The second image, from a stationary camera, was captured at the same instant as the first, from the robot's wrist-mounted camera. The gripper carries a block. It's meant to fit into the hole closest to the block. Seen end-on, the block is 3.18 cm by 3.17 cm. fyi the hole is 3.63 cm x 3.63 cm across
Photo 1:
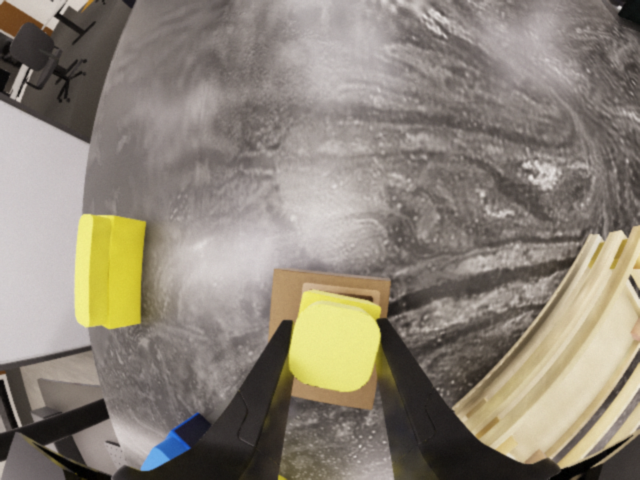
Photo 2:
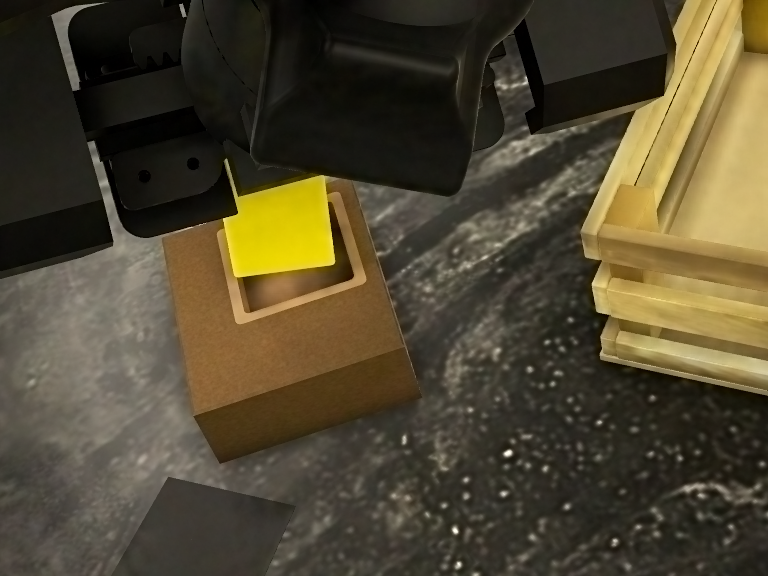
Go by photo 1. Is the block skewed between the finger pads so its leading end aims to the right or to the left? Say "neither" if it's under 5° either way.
neither
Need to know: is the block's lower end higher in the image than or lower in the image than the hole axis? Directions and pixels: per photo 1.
higher
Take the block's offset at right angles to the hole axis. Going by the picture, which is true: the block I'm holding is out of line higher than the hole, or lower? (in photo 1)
higher
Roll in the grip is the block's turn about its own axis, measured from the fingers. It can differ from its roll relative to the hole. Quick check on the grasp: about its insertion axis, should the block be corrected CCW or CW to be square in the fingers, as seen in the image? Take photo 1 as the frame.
CCW
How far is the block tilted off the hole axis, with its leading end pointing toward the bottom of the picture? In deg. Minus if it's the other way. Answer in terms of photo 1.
4
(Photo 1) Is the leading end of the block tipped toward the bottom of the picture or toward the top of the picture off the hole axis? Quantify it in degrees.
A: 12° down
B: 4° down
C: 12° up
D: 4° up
B
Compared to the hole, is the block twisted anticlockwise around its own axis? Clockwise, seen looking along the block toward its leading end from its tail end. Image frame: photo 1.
no
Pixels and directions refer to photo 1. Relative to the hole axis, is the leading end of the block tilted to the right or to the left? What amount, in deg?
10° left
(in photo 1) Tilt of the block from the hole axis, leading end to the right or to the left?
left
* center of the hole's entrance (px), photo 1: x=336, y=325
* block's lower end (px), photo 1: x=334, y=324
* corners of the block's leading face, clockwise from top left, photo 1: x=311, y=288, x=370, y=300, x=357, y=358, x=299, y=346
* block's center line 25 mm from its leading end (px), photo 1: x=334, y=332
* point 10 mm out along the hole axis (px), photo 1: x=333, y=329
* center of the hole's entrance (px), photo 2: x=289, y=256
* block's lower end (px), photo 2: x=281, y=239
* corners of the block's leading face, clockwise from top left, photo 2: x=230, y=214, x=327, y=201, x=335, y=265, x=234, y=278
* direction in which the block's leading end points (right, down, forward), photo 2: [0.07, 0.74, 0.67]
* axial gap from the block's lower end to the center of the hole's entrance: 6.4 mm
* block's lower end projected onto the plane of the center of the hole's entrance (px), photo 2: x=287, y=252
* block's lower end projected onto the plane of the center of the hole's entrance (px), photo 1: x=336, y=321
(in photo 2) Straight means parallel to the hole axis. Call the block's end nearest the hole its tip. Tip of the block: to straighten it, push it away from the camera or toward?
Away
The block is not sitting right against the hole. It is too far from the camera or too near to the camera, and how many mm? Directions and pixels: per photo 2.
Too far from the camera, by 1.9 mm.
